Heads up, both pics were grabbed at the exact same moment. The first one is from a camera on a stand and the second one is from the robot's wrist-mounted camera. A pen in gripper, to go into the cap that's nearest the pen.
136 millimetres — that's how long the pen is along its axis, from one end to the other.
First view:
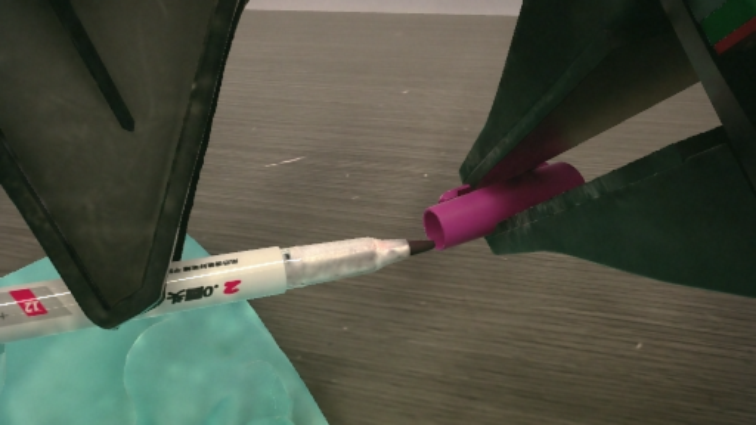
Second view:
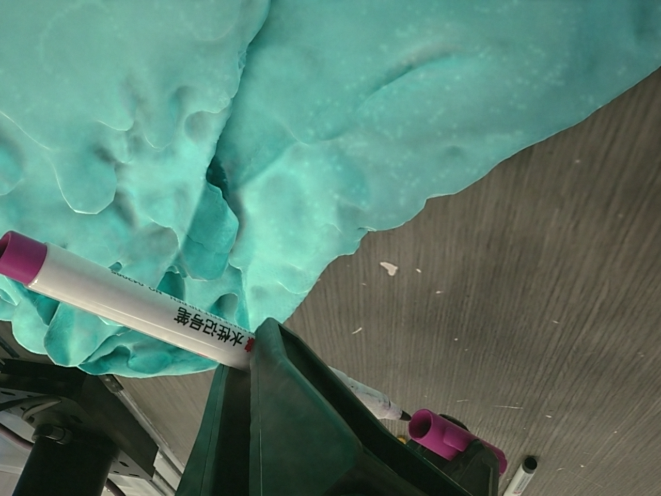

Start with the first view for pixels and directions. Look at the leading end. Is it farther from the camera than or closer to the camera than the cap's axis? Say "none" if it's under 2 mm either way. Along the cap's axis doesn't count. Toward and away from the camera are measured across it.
none

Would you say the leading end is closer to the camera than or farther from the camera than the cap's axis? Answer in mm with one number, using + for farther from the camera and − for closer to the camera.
-1.4

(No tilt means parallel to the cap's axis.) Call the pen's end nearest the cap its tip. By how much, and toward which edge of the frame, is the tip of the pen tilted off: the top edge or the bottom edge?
9° toward the bottom edge

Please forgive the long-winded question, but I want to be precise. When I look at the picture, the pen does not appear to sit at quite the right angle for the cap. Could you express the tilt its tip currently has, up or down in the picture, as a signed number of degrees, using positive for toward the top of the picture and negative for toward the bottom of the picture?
-9°
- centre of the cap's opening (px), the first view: (433, 229)
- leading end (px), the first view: (435, 244)
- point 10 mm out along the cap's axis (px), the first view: (396, 242)
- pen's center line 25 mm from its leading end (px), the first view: (332, 261)
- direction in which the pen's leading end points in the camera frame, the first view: [0.93, -0.13, 0.34]
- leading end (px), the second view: (410, 419)
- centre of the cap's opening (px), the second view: (420, 424)
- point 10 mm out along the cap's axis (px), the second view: (399, 412)
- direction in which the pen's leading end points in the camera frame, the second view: [0.67, 0.41, 0.62]
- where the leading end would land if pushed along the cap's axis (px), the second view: (413, 420)
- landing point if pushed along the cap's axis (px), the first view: (440, 242)
